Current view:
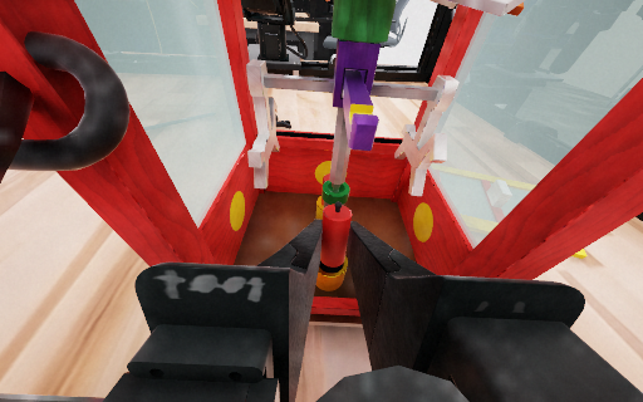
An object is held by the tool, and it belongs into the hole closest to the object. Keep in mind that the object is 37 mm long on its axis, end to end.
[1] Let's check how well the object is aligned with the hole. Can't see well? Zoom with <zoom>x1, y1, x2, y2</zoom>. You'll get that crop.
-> <zoom>290, 180, 420, 310</zoom>
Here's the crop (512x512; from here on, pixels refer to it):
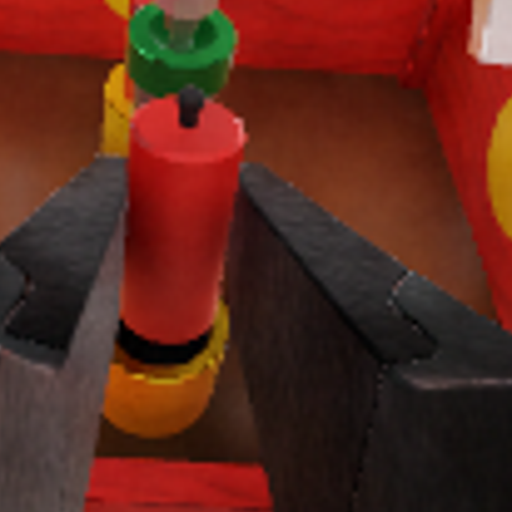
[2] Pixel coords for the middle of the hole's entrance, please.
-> (160, 317)
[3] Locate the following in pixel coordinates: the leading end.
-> (166, 307)
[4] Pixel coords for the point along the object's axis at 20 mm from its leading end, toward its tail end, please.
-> (178, 199)
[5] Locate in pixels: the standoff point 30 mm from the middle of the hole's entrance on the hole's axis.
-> (182, 188)
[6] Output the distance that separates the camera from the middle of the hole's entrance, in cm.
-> 12.8 cm
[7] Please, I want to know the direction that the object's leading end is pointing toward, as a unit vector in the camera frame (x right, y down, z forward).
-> [-0.06, 0.85, 0.53]
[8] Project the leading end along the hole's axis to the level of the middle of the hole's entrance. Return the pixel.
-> (163, 322)
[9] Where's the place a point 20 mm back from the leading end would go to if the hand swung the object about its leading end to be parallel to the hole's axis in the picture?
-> (181, 223)
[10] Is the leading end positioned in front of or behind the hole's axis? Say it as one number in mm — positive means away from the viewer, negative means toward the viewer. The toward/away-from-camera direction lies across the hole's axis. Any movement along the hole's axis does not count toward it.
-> -0.8
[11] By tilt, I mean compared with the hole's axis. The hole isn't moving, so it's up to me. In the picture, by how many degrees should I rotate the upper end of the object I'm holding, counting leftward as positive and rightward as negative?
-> -2°
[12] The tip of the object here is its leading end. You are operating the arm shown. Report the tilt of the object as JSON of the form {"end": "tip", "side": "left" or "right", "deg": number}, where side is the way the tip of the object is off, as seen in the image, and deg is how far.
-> {"end": "tip", "side": "right", "deg": 2}
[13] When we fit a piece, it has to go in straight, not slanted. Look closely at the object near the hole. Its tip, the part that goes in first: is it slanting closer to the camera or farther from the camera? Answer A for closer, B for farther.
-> A
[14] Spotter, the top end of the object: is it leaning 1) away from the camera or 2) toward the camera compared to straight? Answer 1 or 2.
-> 1
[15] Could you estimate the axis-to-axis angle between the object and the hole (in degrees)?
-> 12
